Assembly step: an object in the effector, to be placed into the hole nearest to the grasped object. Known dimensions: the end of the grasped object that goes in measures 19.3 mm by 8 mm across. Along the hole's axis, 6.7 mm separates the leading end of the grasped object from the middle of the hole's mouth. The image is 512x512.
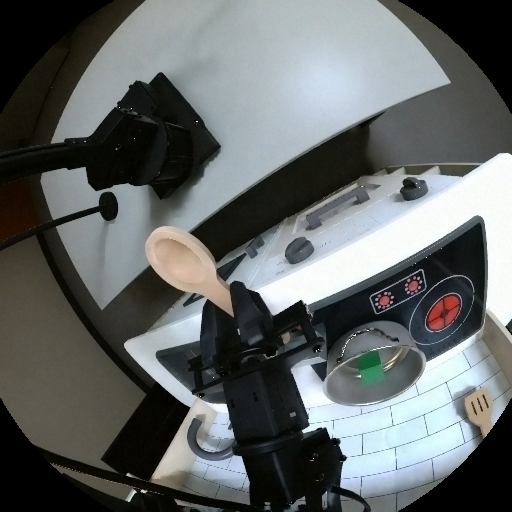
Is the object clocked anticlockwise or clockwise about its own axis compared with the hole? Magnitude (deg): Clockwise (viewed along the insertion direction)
17 degrees anticlockwise
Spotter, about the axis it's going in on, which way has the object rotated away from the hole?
Counterclockwise
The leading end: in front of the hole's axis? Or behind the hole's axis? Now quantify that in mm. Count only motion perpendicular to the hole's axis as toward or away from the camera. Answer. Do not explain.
9.0 mm behind
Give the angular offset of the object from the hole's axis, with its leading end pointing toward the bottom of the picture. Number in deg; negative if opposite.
3
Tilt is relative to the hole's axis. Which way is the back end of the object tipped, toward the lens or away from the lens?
Away from the lens
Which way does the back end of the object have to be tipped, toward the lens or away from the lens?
Toward the lens
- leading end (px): (284, 340)
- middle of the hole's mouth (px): (293, 346)
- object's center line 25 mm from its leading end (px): (270, 330)
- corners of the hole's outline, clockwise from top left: (284, 344), (302, 339), (303, 348), (284, 353)
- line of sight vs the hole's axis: 33 degrees
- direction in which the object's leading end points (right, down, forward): [0.60, 0.63, 0.49]
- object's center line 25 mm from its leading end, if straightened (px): (270, 332)
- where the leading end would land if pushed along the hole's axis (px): (287, 342)
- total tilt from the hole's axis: 4 degrees
